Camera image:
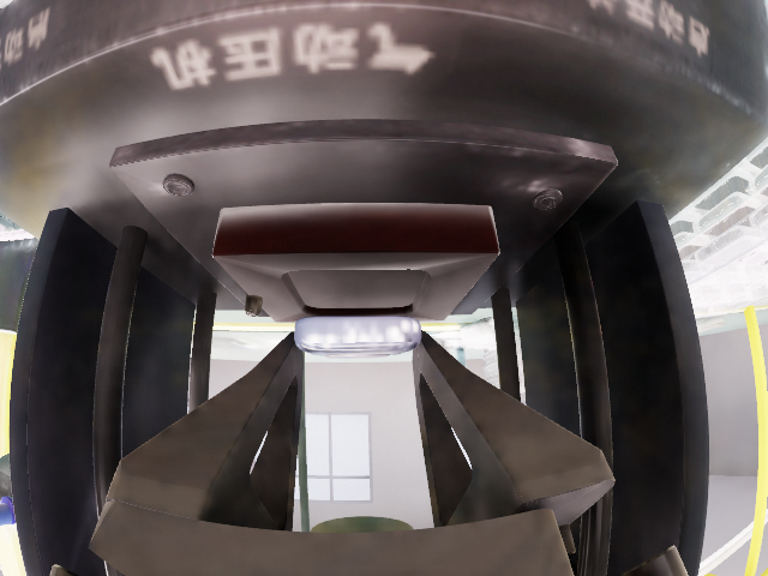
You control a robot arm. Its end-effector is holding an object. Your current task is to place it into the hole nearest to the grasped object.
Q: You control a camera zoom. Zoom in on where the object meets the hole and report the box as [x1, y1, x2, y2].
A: [200, 180, 480, 460]
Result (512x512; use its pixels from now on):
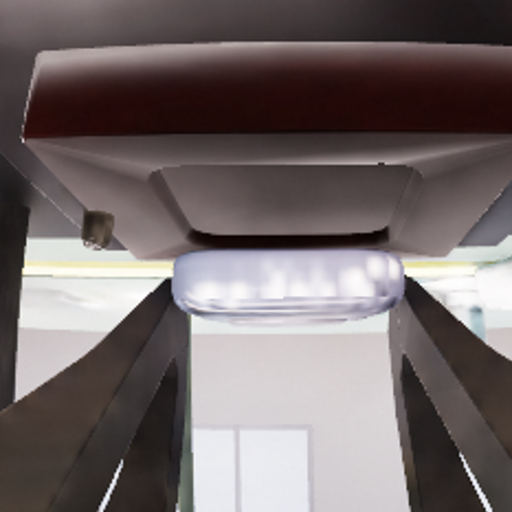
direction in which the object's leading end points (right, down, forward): [-0.02, -0.97, 0.22]
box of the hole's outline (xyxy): [135, 163, 433, 249]
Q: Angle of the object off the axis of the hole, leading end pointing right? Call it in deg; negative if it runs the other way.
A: 0
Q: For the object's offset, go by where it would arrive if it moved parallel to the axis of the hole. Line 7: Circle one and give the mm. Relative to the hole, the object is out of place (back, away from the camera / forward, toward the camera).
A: Forward, toward the camera, 2.3 mm
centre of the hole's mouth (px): [287, 214]
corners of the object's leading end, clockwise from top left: [166, 246], [412, 245], [368, 275], [196, 276]
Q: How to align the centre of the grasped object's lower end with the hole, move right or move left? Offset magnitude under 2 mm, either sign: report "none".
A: none
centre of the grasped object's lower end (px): [285, 264]
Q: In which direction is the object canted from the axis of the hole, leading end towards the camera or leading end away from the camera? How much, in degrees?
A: 6° towards
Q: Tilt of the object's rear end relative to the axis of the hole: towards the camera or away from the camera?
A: away
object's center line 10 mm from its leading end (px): [286, 317]
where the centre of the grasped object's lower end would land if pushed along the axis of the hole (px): [285, 211]
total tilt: 6°
